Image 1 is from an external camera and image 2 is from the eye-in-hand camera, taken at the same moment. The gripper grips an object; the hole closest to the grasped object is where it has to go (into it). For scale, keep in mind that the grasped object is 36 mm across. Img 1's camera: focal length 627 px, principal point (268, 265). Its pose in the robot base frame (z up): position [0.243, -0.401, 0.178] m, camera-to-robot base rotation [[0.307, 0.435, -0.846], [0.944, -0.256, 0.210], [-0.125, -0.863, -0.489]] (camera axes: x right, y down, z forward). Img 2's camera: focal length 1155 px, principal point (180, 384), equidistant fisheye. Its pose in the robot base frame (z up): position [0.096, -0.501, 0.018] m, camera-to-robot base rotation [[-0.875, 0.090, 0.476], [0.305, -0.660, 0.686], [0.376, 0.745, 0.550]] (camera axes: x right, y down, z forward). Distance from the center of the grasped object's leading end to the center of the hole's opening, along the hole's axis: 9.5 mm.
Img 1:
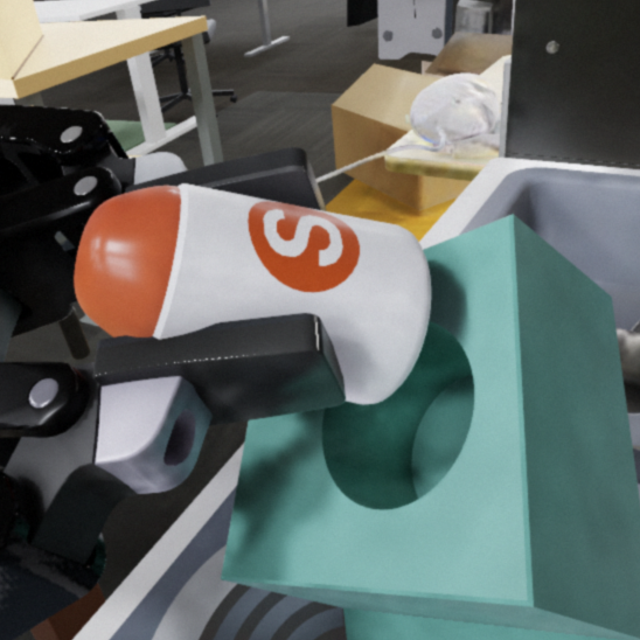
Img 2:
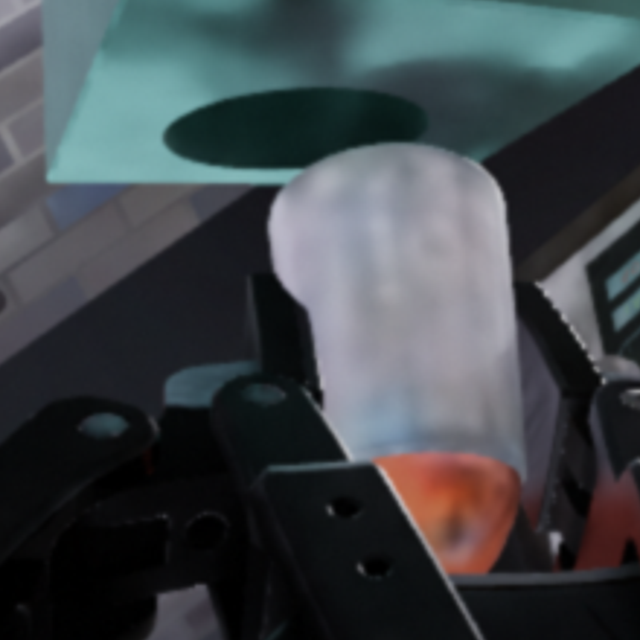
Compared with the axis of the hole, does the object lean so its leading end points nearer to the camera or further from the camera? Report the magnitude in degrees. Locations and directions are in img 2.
20 deg further
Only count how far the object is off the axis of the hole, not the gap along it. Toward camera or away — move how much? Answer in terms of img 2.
11 mm toward the camera.
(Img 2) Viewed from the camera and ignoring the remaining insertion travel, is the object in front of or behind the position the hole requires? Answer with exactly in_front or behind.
behind
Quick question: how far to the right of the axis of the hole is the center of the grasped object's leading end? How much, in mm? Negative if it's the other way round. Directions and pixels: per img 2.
+12
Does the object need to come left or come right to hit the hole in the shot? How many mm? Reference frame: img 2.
Left, 12 mm
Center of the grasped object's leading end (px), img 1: (384, 315)
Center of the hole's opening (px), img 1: (390, 408)
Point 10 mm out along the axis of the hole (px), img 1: (356, 392)
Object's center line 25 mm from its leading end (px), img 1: (267, 291)
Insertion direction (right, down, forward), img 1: [0.75, 0.43, 0.50]
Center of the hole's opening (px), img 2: (296, 133)
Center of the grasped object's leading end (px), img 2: (385, 207)
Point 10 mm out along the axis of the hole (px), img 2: (301, 199)
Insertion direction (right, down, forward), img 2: [-0.05, -0.99, 0.09]
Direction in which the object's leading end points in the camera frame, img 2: [0.00, -0.91, 0.42]
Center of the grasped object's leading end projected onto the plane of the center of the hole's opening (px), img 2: (380, 147)
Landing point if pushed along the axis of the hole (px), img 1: (414, 333)
